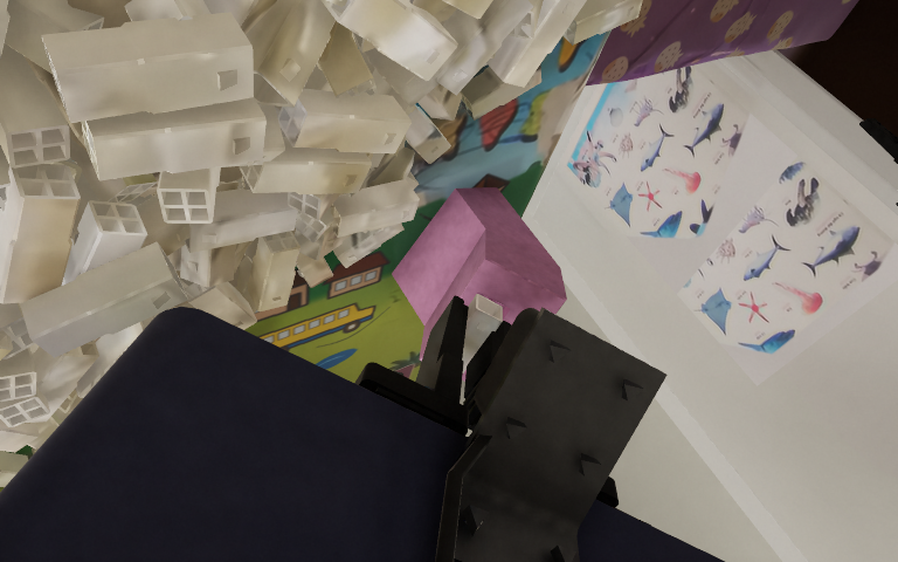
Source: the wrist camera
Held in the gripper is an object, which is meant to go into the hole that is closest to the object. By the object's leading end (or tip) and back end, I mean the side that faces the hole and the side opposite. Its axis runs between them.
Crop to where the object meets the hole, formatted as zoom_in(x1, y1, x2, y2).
zoom_in(380, 130, 640, 390)
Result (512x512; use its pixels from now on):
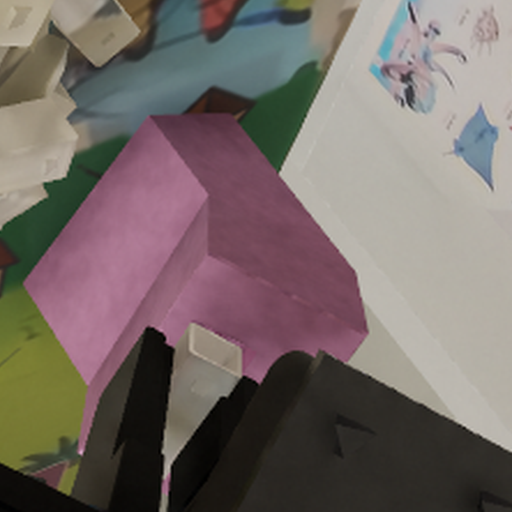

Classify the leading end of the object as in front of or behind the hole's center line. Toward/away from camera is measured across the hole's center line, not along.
in front

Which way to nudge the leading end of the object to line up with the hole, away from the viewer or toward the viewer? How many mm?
away, 14.3 mm

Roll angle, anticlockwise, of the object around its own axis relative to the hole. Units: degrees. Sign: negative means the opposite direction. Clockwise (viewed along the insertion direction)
-0.7

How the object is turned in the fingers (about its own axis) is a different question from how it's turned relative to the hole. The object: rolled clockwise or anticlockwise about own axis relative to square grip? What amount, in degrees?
anticlockwise, 0.2 degrees

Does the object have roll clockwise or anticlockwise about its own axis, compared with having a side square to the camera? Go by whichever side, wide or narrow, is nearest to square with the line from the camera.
clockwise

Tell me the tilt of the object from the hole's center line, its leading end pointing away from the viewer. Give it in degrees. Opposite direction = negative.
0.8
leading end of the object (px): [176, 392]
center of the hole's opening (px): [185, 395]
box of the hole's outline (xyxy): [115, 319, 257, 466]
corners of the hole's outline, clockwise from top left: [193, 319], [257, 352], [177, 466], [115, 436]
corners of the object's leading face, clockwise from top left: [190, 321], [241, 347], [162, 458], [113, 434]
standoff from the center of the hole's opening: 20.7 mm
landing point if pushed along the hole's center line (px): [179, 329]
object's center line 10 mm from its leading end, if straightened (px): [174, 426]
